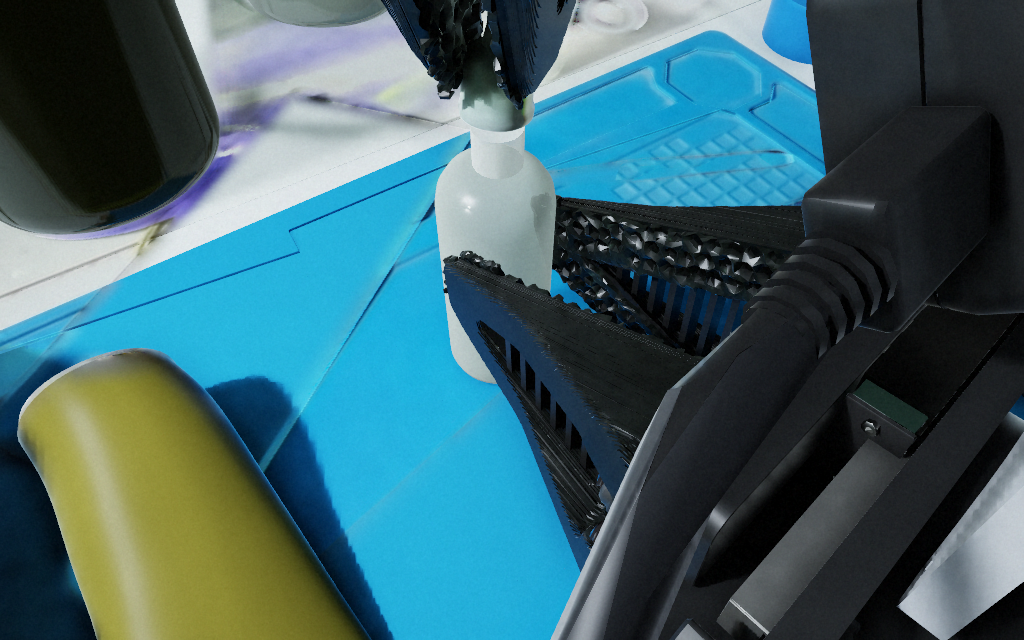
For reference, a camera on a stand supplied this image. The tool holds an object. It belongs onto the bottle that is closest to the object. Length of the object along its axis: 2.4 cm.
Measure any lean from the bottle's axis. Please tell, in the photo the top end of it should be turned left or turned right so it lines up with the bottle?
left
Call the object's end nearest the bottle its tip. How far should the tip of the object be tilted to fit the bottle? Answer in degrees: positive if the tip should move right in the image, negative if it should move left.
+2°
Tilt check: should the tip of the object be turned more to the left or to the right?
right
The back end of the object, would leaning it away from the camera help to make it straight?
No
